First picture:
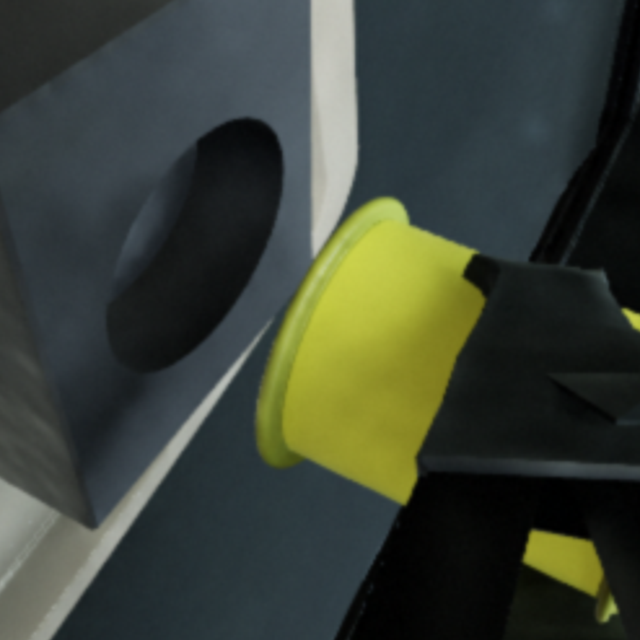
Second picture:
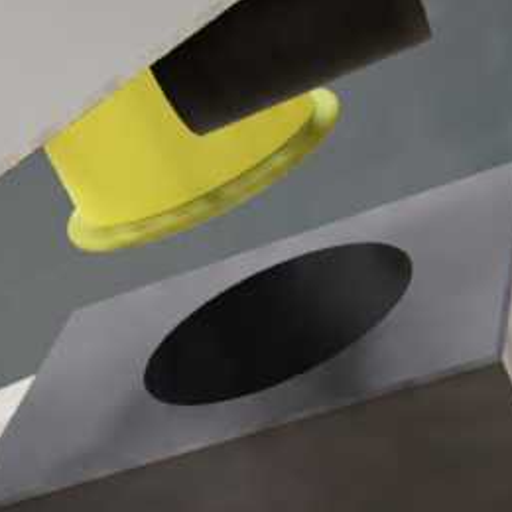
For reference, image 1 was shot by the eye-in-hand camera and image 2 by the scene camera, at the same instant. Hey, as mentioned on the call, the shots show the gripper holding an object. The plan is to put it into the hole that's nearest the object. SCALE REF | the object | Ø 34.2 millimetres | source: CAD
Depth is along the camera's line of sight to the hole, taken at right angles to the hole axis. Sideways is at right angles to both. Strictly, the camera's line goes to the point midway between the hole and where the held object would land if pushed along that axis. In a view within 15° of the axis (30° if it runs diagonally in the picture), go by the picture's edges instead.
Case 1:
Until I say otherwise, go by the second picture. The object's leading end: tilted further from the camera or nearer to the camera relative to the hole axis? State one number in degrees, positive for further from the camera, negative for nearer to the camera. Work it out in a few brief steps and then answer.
Leading end at (205,173)
10 mm back along its center line: (165,96)
If it were straight, that would be at (167,96)
The difference has a component of 0.3 px further from the camera
At about 2.18 px/mm, that's 0.3 / 2.18 = 0.1 mm
Its back end leans asin(0.1 / 10) = 1° that way, so its leading end points nearer to the camera
=> -1
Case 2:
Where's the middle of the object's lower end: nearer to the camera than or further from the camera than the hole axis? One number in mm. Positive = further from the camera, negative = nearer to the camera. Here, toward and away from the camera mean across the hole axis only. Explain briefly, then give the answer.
The second picture: leading end at (205,173), hole at (275,320)
The first picture: leading end at (335,326), hole at (206,244)
Let g be the gap along the axis, d the offset away from the second picture's camera, and s the offset to the right in the second picture
s ≈ 0.2 mm
In the second picture it looks 18.5 mm out along the axis: 0.93 g + 0.37 d = 18.5
In the first picture it looks 2.6 mm across the axis (down is positive): -0.97 d + 0.23 s = 2.6
Solving: g = 20.9 mm, d = -2.6 mm
=> -2.6
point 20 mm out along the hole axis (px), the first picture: (338,303)
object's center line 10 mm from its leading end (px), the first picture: (407,357)
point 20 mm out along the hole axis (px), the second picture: (204,176)
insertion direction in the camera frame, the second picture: [0.43, 0.82, 0.38]
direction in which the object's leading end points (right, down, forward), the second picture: [0.45, 0.82, 0.36]
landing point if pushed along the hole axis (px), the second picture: (280,327)
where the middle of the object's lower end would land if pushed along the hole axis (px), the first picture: (194,261)
